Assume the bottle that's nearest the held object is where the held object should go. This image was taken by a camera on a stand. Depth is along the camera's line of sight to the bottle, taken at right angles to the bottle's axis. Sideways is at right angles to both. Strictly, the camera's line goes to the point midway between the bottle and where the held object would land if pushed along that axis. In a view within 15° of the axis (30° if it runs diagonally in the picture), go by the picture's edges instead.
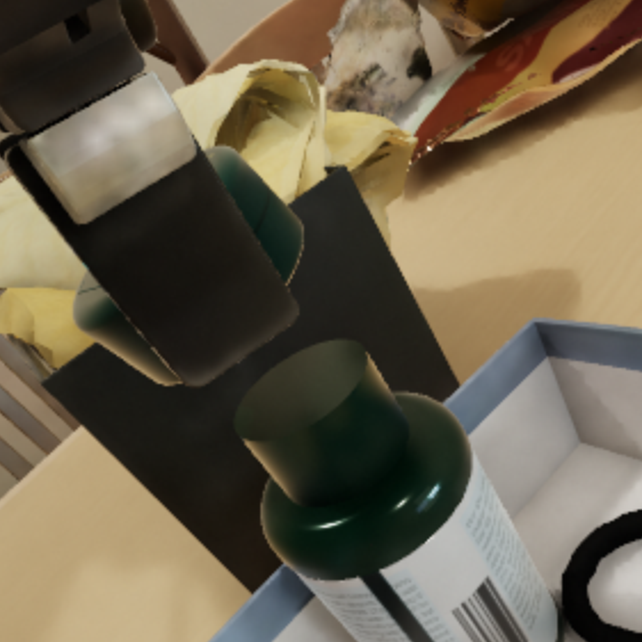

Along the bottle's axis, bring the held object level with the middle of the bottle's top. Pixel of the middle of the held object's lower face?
(291, 390)
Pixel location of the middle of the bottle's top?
(299, 387)
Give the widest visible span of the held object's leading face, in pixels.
216
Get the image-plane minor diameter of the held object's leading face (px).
75
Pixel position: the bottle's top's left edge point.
(234, 431)
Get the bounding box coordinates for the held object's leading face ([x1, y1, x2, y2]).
[154, 217, 306, 387]
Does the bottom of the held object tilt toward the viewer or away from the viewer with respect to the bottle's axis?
away
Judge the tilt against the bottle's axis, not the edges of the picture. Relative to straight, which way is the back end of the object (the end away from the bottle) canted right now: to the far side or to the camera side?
Camera side
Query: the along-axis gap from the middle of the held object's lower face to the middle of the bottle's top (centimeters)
2.24
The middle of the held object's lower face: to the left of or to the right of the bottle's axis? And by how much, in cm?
0.16 cm left
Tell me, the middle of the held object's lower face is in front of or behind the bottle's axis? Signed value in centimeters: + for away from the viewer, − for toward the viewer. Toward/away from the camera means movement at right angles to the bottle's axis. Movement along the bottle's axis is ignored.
+0.10
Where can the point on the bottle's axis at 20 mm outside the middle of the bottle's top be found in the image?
(242, 306)
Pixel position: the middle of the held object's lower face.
(227, 299)
